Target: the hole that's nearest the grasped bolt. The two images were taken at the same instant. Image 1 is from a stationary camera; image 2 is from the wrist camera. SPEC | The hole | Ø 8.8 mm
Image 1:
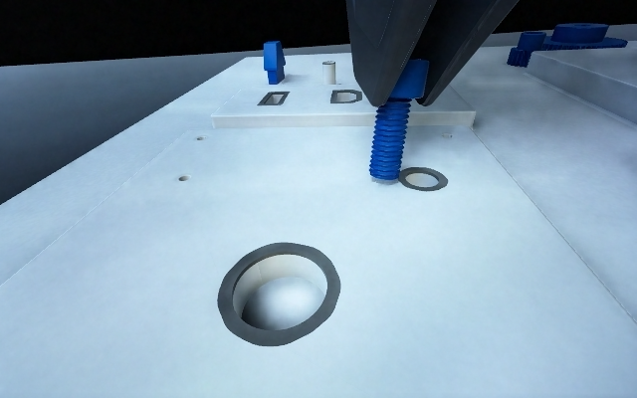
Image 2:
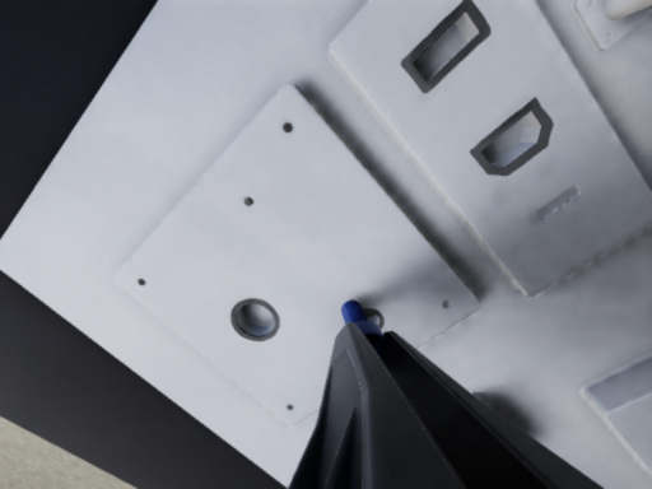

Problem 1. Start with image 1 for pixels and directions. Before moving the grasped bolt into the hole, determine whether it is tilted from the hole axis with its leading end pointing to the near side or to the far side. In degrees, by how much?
12° to the near side
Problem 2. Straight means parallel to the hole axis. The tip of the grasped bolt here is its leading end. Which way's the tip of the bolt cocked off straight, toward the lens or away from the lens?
Toward
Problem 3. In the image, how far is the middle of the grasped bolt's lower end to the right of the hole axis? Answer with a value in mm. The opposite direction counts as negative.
-10
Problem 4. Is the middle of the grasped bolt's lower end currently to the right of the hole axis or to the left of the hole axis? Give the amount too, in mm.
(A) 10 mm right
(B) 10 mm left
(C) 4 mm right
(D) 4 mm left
B
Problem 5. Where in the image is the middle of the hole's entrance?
[422, 178]
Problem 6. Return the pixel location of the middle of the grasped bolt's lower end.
[383, 174]
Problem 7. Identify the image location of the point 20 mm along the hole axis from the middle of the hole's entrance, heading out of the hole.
[435, 105]
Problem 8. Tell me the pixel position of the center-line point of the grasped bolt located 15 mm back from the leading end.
[391, 117]
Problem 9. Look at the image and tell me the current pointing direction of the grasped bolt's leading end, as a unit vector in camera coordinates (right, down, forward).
[-0.04, 0.91, 0.41]
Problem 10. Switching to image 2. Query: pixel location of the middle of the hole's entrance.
[369, 321]
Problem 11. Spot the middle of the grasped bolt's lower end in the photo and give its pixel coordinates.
[350, 308]
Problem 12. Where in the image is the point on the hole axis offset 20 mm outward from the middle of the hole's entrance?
[372, 354]
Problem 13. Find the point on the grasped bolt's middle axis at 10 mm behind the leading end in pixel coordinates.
[356, 321]
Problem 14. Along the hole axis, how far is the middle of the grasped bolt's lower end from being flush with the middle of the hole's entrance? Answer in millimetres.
2 mm
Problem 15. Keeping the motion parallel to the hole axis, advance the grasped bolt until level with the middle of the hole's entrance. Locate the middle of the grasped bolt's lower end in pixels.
[350, 306]
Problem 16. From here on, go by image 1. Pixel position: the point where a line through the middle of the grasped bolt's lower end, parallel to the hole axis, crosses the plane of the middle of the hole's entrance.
[383, 179]
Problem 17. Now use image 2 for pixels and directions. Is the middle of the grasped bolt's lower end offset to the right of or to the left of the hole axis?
Left
